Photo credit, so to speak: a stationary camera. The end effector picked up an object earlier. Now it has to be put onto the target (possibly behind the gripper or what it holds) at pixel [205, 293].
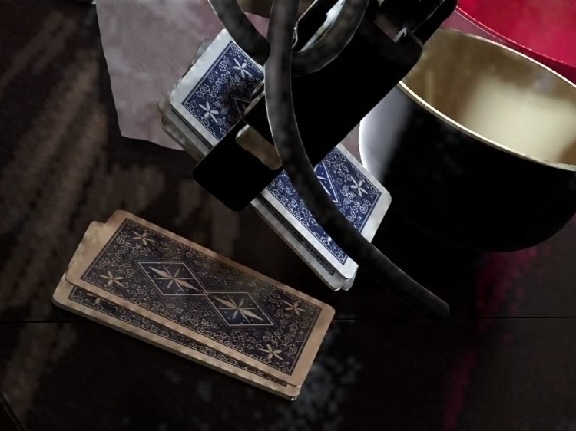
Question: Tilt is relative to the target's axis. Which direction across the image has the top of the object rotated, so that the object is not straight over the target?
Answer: Right
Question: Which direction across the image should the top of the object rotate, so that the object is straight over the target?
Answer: Left
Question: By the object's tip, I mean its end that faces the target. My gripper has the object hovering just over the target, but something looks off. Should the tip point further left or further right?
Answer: Further right.
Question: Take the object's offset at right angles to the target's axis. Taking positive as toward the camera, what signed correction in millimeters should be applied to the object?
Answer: +24 mm
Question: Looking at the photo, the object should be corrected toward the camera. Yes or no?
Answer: Yes
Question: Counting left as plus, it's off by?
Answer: -4 mm
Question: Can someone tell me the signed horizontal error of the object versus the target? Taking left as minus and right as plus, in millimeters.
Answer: +4 mm
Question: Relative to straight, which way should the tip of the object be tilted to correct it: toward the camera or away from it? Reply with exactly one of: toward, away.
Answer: toward
